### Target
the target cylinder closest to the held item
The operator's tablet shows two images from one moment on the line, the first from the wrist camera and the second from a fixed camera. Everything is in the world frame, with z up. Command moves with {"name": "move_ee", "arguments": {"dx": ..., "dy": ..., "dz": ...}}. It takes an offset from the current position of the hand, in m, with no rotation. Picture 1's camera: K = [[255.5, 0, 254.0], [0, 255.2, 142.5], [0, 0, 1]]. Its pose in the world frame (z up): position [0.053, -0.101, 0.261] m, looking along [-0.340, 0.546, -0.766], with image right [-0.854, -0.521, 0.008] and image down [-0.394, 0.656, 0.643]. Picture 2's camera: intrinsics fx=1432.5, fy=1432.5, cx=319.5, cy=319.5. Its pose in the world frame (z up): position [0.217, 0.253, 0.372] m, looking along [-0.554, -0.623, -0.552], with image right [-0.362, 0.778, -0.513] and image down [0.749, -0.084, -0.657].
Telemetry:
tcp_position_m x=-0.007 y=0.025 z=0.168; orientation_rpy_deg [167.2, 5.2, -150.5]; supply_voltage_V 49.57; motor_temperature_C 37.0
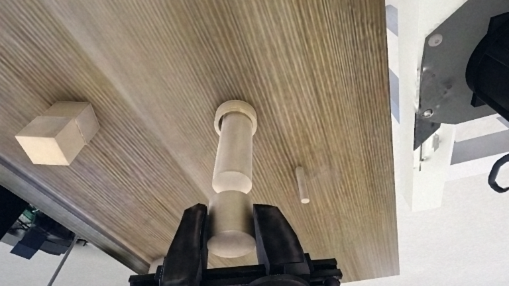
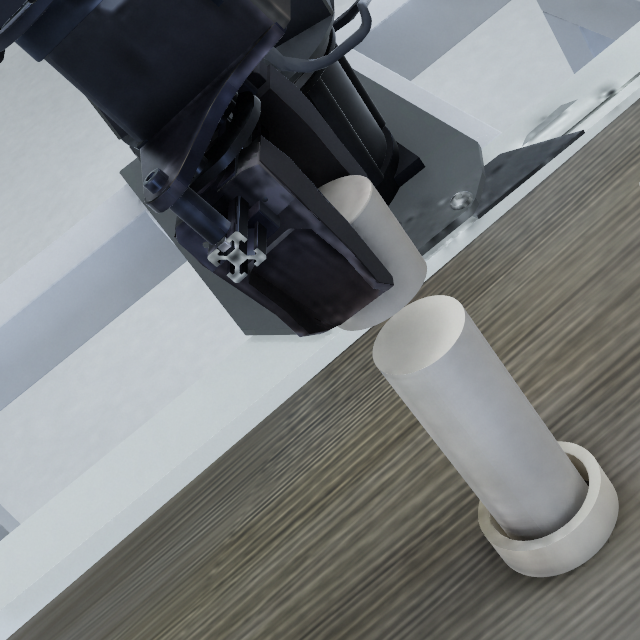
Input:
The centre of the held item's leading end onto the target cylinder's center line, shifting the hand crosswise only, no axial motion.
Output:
{"name": "move_ee", "arguments": {"dx": 0.000, "dy": 0.002, "dz": 0.000}}
